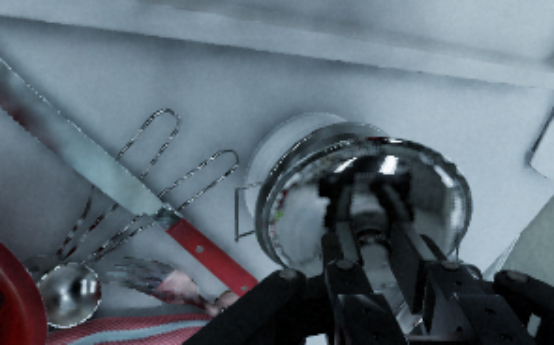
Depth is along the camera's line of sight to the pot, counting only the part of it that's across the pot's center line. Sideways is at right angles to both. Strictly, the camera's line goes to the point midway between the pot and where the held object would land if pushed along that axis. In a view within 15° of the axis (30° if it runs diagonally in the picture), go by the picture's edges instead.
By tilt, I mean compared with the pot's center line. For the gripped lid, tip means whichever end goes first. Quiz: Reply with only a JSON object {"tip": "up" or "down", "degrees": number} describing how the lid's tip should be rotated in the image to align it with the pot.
{"tip": "down", "degrees": 24}

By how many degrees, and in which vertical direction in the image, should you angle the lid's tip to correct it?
24° down

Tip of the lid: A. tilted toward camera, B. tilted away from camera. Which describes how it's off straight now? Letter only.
B

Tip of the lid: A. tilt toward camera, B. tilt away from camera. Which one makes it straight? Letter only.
A

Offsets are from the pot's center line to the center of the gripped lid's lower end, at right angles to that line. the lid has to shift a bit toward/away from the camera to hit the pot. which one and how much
away, 22.7 mm

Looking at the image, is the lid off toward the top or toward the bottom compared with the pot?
It's off toward the top of the image.

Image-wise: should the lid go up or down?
Down

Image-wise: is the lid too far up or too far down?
Too far up
